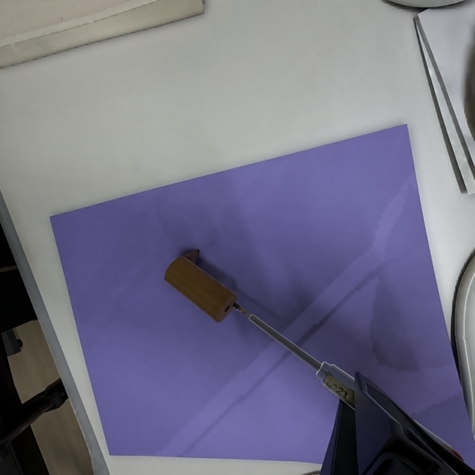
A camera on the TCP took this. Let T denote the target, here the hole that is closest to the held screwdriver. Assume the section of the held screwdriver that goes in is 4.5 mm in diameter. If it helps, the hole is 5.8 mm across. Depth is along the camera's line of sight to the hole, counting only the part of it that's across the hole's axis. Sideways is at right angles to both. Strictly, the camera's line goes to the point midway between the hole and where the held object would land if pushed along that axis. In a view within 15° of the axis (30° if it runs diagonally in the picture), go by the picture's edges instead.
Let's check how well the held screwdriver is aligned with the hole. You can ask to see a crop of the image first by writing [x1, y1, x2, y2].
[190, 250, 290, 350]
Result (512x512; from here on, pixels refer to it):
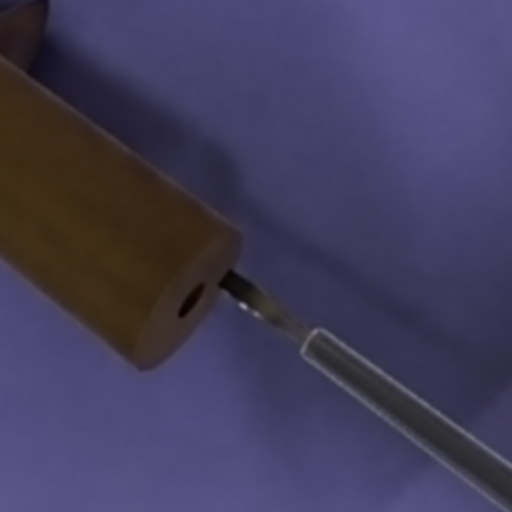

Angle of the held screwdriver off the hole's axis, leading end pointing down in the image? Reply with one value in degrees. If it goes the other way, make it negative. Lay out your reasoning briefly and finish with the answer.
Leading end at [223, 277]
30 mm back along its center line: [409, 414]
If it were straight, that would be at [409, 415]
The difference has a component of 0.5 px up in the image
At about 8.1 px/mm, that's 0.5 / 8.1 = 0.1 mm
Its rear end leans asin(0.1 / 30) = 0° that way
So: 0

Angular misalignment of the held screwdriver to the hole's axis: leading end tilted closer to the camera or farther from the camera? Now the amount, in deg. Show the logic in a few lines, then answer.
Leading end at [223, 277]
30 mm back along its center line: [409, 414]
If it were straight, that would be at [409, 415]
The difference has a component of 0.0 px farther from the camera
At about 0.88 px/mm, that's 0.0 / 0.88 = 0.0 mm
Its rear end leans asin(0.0 / 30) = 0° that way
So: 0°
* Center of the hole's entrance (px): [191, 300]
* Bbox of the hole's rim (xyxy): [178, 282, 205, 318]
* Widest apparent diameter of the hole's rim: 44 px
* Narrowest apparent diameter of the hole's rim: 11 px
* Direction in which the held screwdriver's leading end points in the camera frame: [-0.79, -0.49, 0.37]
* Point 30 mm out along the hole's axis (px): [375, 440]
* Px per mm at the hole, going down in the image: 7.6
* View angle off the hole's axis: 75°
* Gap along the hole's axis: 1.8 mm
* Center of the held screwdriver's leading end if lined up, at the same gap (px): [202, 308]
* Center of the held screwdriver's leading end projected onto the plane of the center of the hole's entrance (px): [213, 269]
